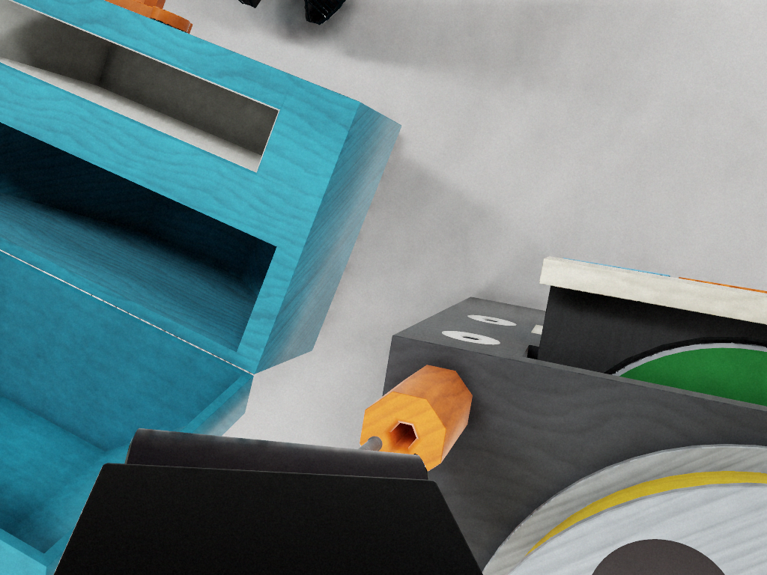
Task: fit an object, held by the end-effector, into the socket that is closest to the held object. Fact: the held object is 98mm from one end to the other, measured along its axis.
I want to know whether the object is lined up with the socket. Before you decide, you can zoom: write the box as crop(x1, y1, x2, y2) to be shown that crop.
crop(330, 350, 460, 480)
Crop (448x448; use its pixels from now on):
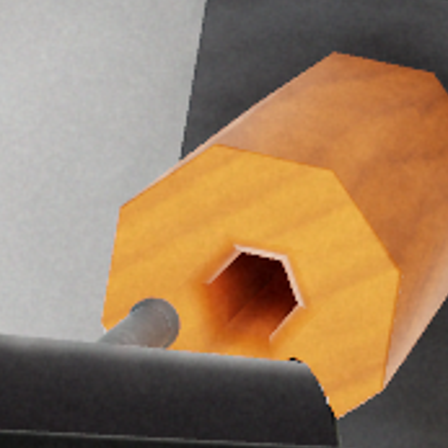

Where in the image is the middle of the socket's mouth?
(248,298)

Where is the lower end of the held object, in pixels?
(161,317)

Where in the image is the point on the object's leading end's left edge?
(136,315)

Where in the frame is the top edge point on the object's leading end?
(161,291)

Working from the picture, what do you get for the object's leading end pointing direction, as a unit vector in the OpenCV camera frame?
[0.31, -0.08, 0.95]

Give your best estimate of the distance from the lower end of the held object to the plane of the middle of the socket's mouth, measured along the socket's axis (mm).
23.4

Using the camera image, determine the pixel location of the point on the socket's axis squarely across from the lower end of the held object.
(166,383)

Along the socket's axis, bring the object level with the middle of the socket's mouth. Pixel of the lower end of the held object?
(244,240)

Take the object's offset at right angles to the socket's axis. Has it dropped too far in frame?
No

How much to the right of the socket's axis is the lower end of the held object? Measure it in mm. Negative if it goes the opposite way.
-0.3

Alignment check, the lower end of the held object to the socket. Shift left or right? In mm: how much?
0.3 mm right

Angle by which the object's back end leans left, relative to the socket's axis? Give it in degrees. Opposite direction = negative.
+3.3

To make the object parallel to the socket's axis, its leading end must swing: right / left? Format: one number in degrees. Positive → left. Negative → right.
+3.3
